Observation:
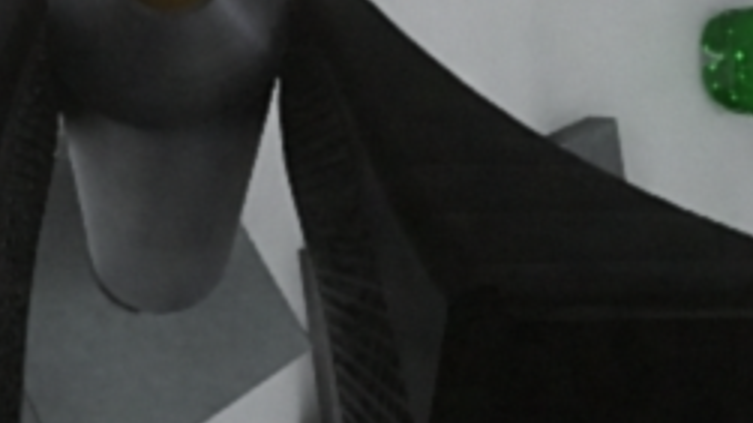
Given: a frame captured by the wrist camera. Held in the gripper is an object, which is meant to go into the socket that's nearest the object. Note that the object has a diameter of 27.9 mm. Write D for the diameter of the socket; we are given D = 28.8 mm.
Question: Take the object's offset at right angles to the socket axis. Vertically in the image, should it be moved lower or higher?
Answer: Higher

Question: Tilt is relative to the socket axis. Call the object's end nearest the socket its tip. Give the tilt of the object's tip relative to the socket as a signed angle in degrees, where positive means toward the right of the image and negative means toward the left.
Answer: +2.0°

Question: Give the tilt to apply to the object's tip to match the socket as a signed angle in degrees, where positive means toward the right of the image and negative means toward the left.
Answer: -2.0°

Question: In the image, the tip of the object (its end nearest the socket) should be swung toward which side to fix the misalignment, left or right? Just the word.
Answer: left

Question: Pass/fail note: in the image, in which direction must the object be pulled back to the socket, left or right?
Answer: Left

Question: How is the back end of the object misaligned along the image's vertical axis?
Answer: Tilted up

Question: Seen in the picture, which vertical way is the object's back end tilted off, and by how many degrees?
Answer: Up, 8.7°

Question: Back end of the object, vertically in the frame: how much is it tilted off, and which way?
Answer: 8.7°, up
